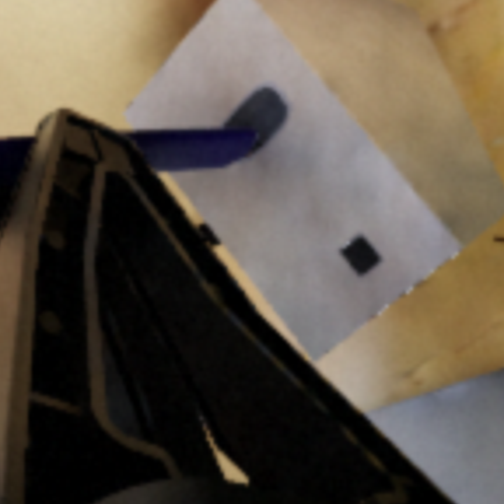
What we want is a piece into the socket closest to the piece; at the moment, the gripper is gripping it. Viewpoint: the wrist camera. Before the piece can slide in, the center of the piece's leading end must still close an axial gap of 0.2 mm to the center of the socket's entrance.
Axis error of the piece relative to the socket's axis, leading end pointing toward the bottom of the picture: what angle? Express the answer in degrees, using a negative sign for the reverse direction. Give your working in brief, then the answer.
Leading end at (245, 146)
50 mm back along its center line: (78, 158)
If it were straight, that would be at (73, 220)
The difference has a component of 55.0 px toward the top of the picture
At about 6.53 px/mm, that's 55.0 / 6.53 = 8.4 mm
Its tail end leans asin(8.4 / 50) = 10° that way, so its leading end points toward the bottom of the picture
=> 10
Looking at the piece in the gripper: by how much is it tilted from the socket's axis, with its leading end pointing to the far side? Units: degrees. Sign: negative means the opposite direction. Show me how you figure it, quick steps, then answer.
Leading end at (245, 146)
50 mm back along its center line: (78, 158)
If it were straight, that would be at (73, 220)
The difference has a component of 23.5 px to the near side
At about 4.65 px/mm, that's 23.5 / 4.65 = 5.1 mm
Its tail end leans asin(5.1 / 50) = 6° that way, so its leading end points to the far side
=> 6
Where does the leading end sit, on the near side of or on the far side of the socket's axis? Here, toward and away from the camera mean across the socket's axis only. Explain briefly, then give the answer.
Leading end at (245, 146), socket at (253, 123)
Gap along the axis ≈ 0.2 mm
Pushed straight in, it lands at (246, 146)
Its miss has a component of 15.6 px to the far side
Scale that way ≈ 4.28 px/mm
Offset = 15.6 / 4.28 = 3.6 mm
=> Far side
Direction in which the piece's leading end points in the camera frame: [0.56, -0.02, 0.83]
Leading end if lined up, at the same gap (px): (252, 123)
